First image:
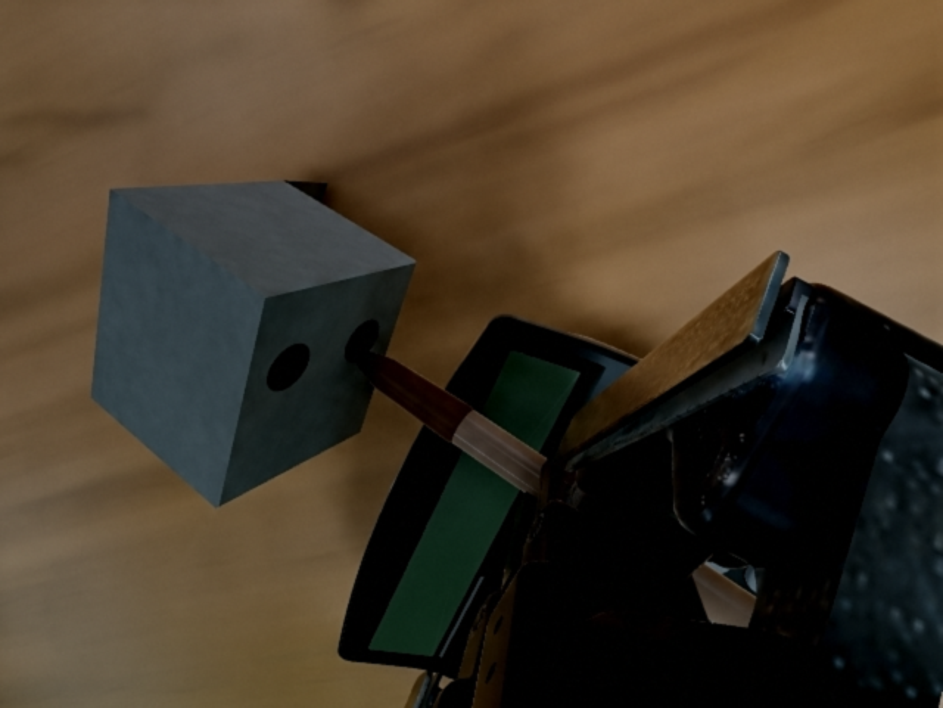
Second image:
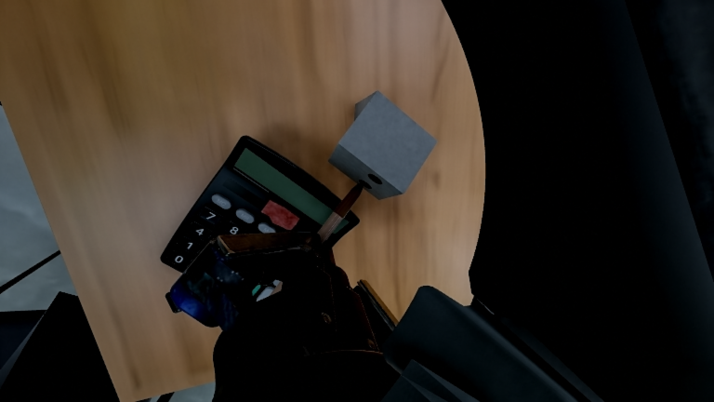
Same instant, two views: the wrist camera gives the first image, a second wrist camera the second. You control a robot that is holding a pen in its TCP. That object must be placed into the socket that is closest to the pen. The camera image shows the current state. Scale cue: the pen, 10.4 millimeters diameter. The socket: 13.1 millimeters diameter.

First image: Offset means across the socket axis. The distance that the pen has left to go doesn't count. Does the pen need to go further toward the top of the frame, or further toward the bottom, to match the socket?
Further toward the top
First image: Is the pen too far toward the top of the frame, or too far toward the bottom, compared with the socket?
Too far toward the bottom
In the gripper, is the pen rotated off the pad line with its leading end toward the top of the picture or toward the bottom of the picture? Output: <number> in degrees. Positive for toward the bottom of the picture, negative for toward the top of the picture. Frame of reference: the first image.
0
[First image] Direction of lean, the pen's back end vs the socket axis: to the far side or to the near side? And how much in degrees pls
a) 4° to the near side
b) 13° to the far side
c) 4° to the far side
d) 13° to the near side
c
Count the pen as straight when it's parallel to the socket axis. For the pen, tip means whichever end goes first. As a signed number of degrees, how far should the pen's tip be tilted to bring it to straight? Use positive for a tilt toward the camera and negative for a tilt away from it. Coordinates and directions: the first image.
-4°
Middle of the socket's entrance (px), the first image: [362, 341]
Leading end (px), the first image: [355, 354]
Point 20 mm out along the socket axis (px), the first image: [421, 381]
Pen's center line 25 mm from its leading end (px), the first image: [433, 406]
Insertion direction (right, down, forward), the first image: [-0.79, -0.51, 0.34]
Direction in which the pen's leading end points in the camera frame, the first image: [-0.81, -0.52, 0.27]
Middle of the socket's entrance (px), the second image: [365, 184]
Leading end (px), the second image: [362, 182]
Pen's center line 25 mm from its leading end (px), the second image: [344, 206]
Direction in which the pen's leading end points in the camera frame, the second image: [0.60, -0.79, 0.16]
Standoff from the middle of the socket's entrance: 0.8 mm
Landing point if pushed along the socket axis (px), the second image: [363, 181]
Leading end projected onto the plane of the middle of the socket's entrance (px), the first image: [353, 352]
